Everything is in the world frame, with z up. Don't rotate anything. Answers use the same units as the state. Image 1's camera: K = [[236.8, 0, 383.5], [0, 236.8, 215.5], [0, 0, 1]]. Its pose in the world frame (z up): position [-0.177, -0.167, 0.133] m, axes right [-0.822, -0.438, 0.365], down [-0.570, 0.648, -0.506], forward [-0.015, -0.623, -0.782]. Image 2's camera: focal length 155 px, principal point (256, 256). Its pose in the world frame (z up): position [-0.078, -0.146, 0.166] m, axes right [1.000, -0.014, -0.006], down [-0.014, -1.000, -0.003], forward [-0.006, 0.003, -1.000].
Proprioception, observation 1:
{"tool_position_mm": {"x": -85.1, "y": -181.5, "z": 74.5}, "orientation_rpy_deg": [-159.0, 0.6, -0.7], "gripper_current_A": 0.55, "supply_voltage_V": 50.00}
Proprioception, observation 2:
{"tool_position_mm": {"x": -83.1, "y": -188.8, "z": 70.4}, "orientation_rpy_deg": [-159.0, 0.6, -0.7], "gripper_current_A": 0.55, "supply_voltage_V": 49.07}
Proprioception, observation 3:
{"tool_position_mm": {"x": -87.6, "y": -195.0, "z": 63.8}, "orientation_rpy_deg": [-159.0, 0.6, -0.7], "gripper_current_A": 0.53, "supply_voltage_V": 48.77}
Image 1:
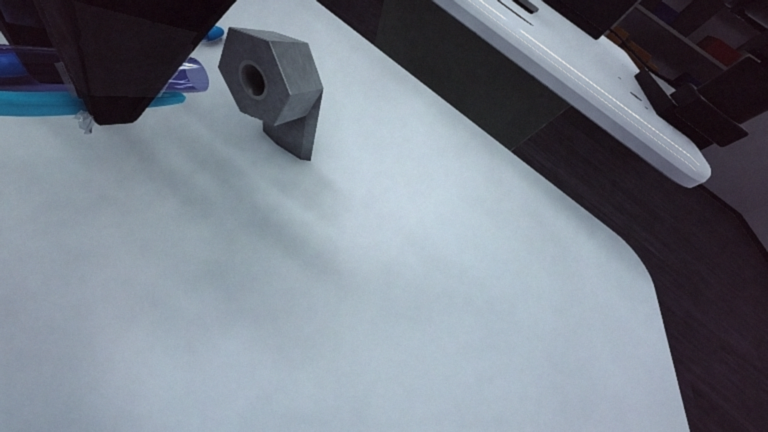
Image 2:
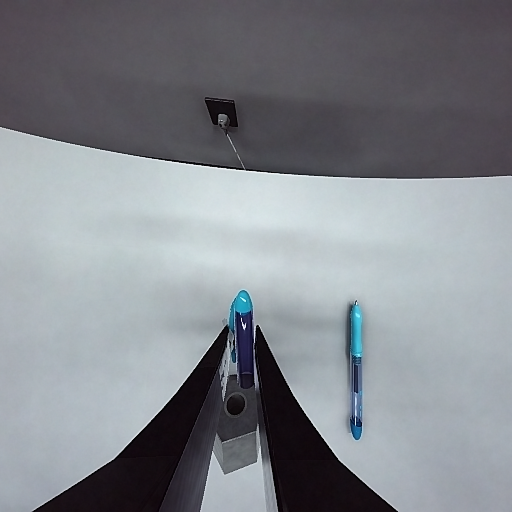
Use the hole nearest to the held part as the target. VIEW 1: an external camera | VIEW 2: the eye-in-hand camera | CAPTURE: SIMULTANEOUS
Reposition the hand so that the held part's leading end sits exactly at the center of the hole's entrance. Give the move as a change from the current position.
{"x": -7.9, "y": -19.7, "z": -3.5}
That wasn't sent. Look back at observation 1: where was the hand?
{"x": -85.1, "y": -181.5, "z": 74.5}
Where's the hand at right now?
{"x": -87.6, "y": -195.0, "z": 63.8}
